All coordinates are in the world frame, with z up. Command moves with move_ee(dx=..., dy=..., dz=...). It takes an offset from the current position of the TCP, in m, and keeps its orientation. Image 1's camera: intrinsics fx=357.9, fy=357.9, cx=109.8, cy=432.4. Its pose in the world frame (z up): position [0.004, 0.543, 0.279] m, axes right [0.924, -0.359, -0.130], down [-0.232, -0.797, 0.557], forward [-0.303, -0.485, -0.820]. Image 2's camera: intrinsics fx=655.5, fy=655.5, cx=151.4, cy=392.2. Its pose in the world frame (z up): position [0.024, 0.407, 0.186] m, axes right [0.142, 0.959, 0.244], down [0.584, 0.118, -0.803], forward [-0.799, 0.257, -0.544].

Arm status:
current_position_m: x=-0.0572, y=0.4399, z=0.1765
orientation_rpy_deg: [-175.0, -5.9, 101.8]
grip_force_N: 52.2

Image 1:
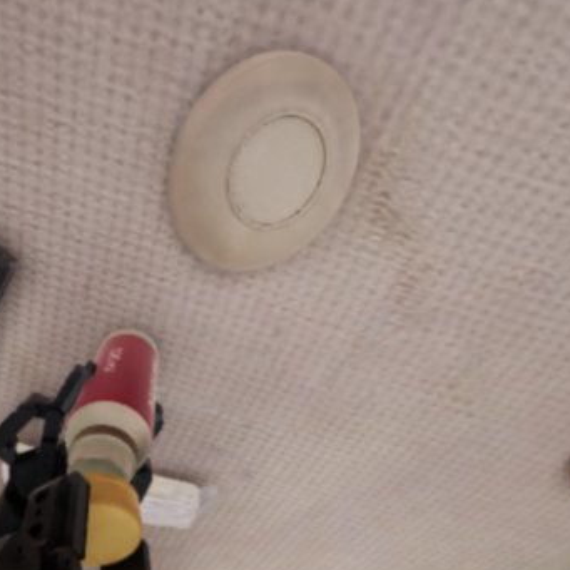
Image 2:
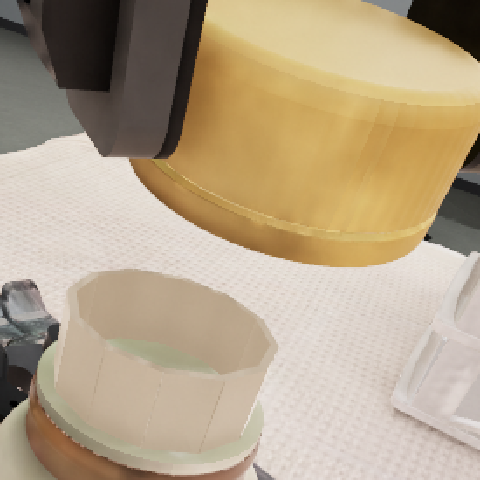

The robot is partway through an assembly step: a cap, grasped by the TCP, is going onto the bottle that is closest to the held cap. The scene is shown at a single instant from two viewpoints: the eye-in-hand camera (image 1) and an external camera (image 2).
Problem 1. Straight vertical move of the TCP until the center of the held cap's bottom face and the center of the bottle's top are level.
move_ee(dx=0.0000, dy=0.0000, dz=-0.0253)
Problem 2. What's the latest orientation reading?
[-175.0, -5.9, 101.8]
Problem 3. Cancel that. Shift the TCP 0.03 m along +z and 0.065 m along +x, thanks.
move_ee(dx=0.0650, dy=0.0000, dz=0.0300)
